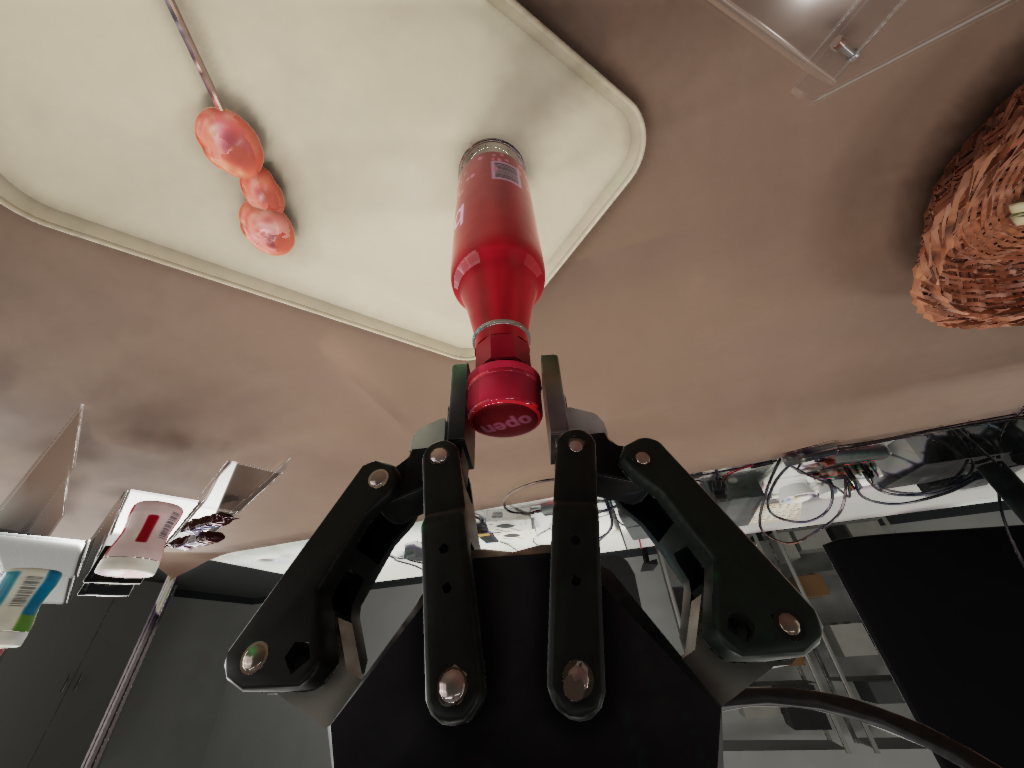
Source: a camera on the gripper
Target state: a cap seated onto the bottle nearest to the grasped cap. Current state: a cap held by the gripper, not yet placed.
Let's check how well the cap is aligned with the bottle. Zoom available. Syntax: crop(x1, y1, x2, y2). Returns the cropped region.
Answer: crop(430, 320, 550, 440)
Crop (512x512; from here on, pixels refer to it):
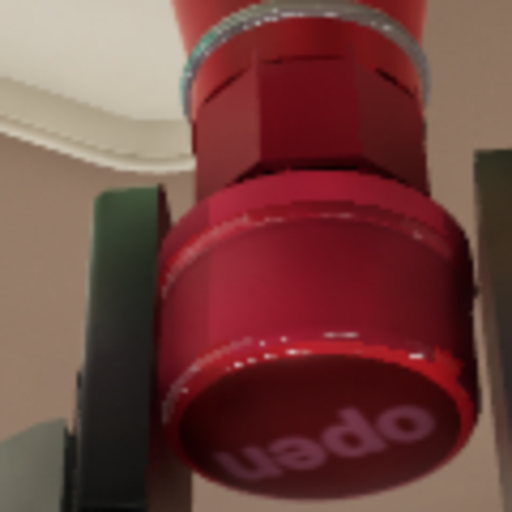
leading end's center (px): (315, 271)
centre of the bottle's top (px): (314, 233)
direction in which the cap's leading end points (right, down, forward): [-0.04, -0.80, 0.59]
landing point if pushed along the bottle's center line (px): (312, 212)
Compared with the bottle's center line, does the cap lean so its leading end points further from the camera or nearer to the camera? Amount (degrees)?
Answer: 0 degrees
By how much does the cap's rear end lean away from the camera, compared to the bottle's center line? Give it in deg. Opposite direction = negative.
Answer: 0
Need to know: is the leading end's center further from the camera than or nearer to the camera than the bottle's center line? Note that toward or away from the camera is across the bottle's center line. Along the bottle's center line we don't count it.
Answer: nearer
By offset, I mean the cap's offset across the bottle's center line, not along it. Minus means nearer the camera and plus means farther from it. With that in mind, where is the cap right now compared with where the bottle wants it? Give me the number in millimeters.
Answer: -3.3 mm
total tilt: 1 degree
